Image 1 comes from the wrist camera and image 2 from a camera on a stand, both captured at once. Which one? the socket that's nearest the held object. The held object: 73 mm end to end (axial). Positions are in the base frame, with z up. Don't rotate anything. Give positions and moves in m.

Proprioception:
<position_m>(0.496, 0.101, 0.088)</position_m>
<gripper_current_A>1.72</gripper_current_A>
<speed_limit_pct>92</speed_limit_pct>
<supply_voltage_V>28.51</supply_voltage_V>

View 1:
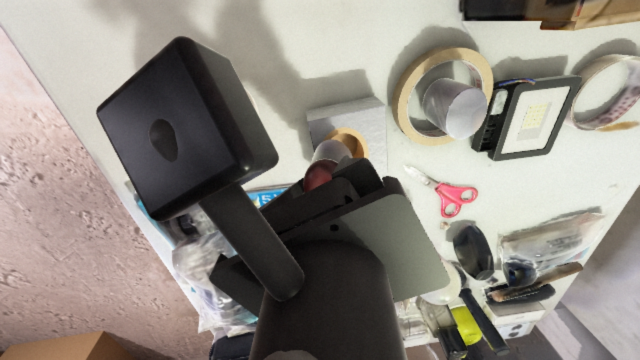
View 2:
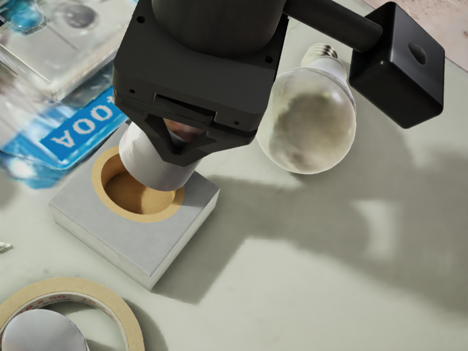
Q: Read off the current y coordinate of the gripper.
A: 0.101

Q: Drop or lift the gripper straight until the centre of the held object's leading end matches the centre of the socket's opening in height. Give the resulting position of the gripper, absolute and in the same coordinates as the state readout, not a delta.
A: (0.496, 0.101, 0.073)
